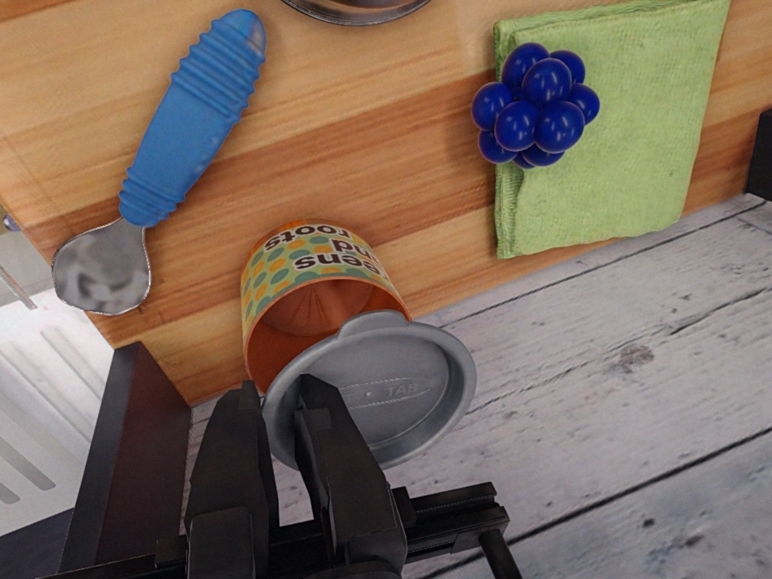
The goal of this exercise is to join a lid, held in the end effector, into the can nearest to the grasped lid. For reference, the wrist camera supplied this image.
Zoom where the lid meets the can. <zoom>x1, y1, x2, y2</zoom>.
<zoom>150, 130, 580, 560</zoom>
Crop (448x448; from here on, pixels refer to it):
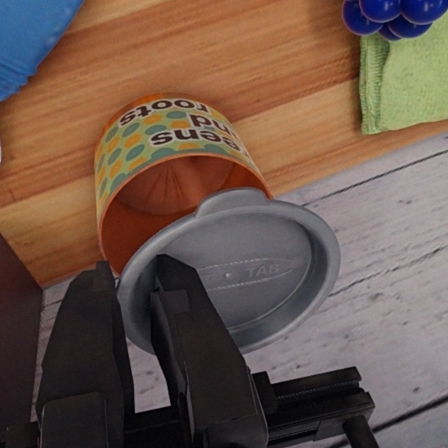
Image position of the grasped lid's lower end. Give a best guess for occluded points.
[228, 274]
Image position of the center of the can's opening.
[190, 230]
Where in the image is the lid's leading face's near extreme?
[209, 210]
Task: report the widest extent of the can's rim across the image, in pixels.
173 px
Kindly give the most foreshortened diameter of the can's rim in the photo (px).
131 px
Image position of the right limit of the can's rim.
[271, 204]
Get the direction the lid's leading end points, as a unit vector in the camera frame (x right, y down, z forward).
[-0.27, -0.58, 0.77]
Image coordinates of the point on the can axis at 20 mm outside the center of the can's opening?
[201, 268]
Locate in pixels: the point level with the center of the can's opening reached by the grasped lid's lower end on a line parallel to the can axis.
[205, 209]
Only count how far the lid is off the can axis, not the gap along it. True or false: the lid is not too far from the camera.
True
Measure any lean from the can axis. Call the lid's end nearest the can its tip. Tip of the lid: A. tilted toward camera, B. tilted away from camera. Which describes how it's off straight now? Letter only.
A
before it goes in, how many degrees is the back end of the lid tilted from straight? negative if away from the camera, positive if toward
-5°
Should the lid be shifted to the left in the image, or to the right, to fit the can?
It should be shifted to the left.
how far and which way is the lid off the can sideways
7 mm right
